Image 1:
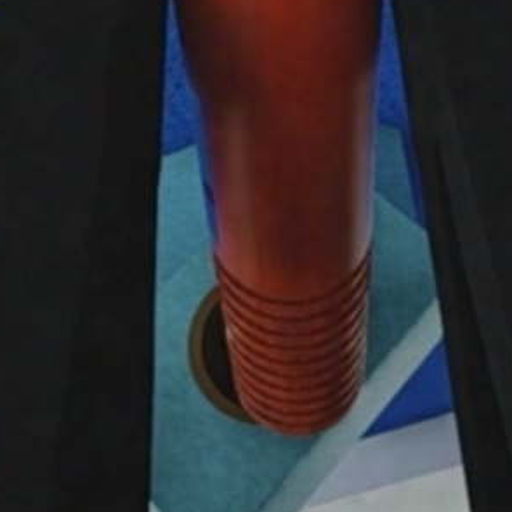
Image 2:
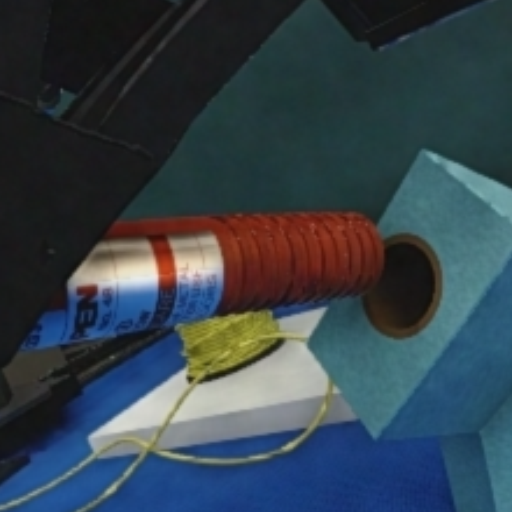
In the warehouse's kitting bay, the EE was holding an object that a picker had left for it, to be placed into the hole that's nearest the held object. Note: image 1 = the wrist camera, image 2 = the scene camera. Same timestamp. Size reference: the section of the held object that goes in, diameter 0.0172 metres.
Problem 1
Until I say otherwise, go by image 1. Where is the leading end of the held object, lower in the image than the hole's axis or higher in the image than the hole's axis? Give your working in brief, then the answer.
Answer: Leading end at [298, 372], hole at [264, 342]
Gap along the axis ≈ 8.3 mm
Pushed straight in, it lands at [299, 387]
Its miss has a component of 44.6 px down in the image
Scale that way ≈ 7.49 px/mm
Offset = 44.6 / 7.49 = 6.0 mm
=> Lower
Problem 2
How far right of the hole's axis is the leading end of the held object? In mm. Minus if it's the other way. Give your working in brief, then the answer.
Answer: Leading end at [298, 372], hole at [264, 342]
Gap along the axis ≈ 8.3 mm
Pushed straight in, it lands at [299, 387]
Its miss has a component of 34.4 px right
Scale that way ≈ 7.26 px/mm
Offset = 34.4 / 7.26 = 4.7 mm
=> 4.7
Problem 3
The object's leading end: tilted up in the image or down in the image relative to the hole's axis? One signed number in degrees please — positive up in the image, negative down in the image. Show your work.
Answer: Leading end at [298, 372]
50 mm back along its center line: [286, 147]
If it were straight, that would be at [288, 240]
The difference has a component of 96.5 px up in the image
At about 10.17 px/mm, that's 96.5 / 10.17 = 9.5 mm
Its tail end leans asin(9.5 / 50) = 11° that way, so its leading end points down in the image
=> -11
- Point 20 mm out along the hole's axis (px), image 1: [257, 300]
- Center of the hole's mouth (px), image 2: [399, 285]
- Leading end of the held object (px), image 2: [354, 254]
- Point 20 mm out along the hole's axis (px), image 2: [330, 273]
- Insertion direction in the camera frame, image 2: [0.85, -0.01, 0.53]
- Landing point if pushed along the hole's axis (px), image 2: [381, 259]
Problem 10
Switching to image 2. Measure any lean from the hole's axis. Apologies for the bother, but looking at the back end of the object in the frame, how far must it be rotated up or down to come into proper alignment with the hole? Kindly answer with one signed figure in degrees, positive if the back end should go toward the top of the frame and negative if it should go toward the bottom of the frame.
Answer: +11°
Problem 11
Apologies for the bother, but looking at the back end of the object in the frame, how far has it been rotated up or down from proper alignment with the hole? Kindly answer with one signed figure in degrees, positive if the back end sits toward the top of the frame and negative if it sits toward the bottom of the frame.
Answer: -11°
